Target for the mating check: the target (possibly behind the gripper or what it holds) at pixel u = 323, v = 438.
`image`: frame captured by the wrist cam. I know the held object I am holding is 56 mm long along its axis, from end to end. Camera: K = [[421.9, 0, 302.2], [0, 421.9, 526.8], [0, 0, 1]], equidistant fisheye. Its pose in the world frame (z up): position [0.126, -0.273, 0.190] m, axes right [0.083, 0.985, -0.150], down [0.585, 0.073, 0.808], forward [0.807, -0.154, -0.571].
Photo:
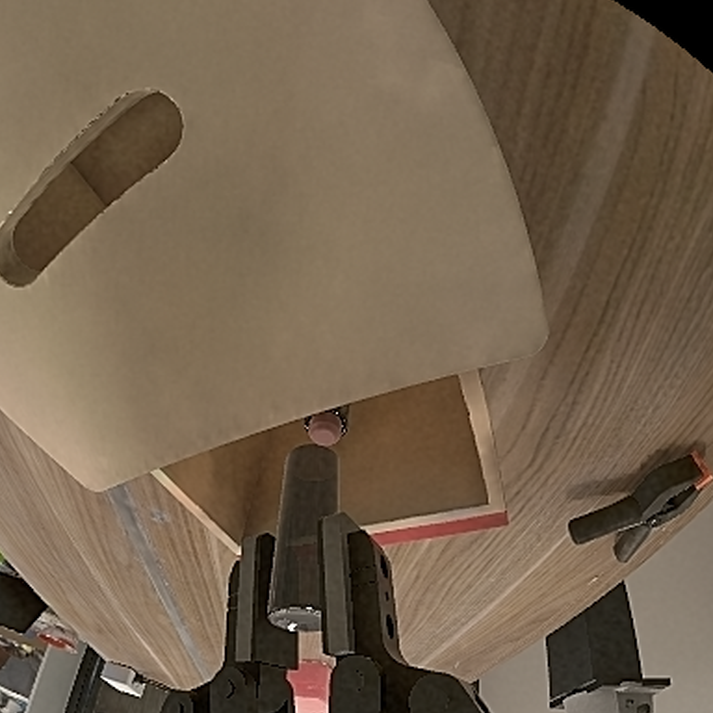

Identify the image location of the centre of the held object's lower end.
(313, 463)

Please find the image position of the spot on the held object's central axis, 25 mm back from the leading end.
(308, 524)

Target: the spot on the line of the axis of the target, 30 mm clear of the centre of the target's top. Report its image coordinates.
(311, 505)

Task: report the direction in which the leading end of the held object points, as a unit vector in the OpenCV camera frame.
[0.07, -0.82, 0.57]

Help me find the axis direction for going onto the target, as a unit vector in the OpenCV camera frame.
[0.15, -0.81, 0.57]

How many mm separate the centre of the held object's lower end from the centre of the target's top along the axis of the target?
9.8 mm

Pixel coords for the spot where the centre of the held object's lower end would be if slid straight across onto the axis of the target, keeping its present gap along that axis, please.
(320, 457)

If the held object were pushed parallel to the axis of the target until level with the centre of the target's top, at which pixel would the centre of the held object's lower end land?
(316, 444)

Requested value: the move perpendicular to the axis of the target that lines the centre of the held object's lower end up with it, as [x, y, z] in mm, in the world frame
[-3.0, 2.6, 0.0]

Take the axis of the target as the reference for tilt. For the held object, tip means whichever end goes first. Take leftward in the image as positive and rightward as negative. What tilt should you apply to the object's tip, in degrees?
-4.7°

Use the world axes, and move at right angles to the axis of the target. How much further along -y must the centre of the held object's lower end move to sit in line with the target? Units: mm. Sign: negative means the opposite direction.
-2.6

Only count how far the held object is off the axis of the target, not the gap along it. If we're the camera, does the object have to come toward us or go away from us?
toward us

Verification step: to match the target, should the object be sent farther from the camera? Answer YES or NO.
NO
